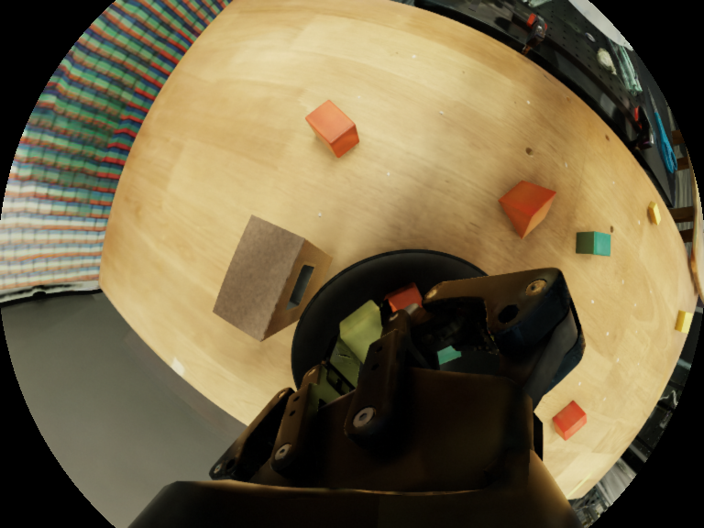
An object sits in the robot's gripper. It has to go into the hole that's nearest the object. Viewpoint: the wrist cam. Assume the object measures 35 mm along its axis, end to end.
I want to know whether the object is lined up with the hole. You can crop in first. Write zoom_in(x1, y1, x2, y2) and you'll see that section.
zoom_in(270, 230, 430, 390)
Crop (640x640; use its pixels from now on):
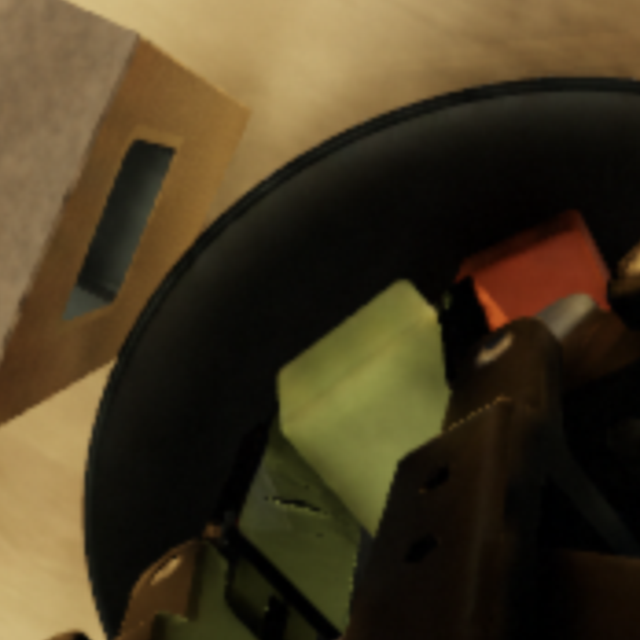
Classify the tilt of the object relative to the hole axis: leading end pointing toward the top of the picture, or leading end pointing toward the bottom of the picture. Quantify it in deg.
24° up
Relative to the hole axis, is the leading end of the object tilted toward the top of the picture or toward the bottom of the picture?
up
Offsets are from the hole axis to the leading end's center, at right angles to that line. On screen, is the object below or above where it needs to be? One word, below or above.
below
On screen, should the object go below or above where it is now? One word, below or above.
above
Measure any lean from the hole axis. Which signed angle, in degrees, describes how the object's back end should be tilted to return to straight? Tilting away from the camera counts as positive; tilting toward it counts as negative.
-14°
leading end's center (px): (344, 346)
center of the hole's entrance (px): (122, 229)
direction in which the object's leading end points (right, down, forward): [-0.64, -0.77, -0.08]
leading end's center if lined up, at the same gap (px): (348, 337)
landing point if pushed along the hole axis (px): (118, 238)
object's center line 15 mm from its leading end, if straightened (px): (432, 386)
